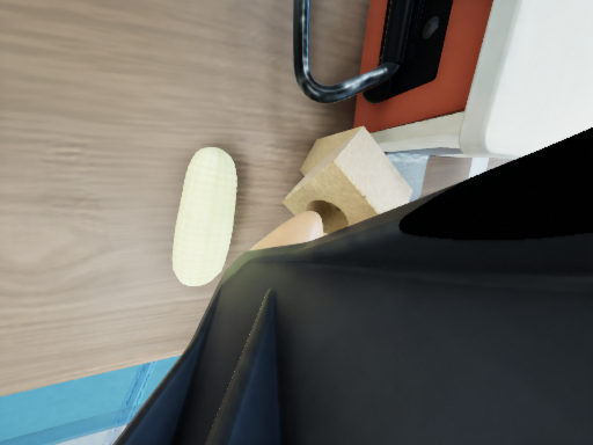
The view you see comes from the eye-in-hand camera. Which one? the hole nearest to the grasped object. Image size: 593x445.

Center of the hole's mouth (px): (326, 218)
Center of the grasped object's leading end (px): (315, 213)
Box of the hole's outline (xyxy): [306, 199, 348, 234]
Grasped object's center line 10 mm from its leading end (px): (304, 231)
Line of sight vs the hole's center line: 51°
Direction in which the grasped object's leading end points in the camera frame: [0.49, -0.77, 0.41]
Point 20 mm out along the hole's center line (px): (308, 246)
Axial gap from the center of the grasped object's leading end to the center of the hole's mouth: 11.1 mm
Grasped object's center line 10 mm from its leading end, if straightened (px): (304, 228)
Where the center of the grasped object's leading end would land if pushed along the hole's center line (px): (326, 198)
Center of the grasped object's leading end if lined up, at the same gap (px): (316, 233)
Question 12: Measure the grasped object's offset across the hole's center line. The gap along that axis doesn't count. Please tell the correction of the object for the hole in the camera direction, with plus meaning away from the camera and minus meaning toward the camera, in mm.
+12.3 mm
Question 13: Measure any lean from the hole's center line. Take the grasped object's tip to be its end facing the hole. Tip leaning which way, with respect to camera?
Toward the camera.
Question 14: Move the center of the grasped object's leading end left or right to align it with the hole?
Right
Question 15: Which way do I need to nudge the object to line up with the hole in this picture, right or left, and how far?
Right, 5.7 mm
